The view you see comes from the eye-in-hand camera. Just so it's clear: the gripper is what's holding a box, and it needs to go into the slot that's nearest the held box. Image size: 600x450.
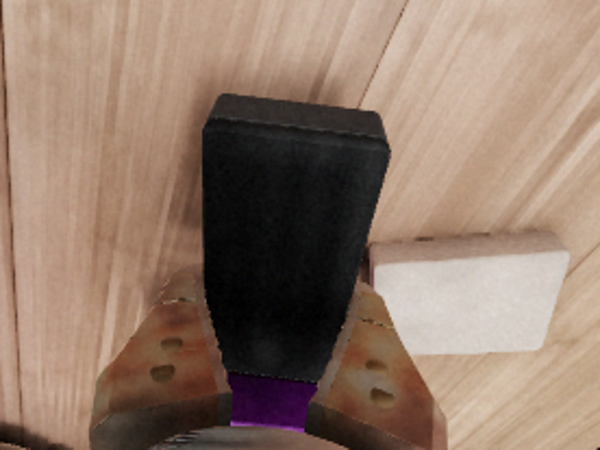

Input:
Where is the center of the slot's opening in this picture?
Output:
x=273, y=355
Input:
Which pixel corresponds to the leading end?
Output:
x=269, y=354
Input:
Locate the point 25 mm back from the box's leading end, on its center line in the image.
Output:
x=273, y=322
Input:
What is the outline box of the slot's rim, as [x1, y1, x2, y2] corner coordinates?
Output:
[209, 327, 335, 386]
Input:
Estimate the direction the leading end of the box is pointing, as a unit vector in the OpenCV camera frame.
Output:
[-0.08, 0.80, 0.60]
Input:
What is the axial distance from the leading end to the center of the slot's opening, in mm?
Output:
4.6
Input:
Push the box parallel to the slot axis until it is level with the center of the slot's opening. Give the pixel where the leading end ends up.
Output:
x=268, y=359
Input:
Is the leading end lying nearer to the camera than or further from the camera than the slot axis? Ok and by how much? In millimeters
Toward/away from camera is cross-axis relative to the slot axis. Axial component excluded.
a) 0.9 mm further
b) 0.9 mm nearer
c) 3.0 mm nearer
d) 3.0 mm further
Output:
c
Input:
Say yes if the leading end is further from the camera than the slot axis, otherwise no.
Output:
No
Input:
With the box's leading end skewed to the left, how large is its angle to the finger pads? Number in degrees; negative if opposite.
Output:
0
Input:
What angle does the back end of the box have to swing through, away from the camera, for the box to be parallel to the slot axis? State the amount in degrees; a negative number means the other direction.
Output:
1
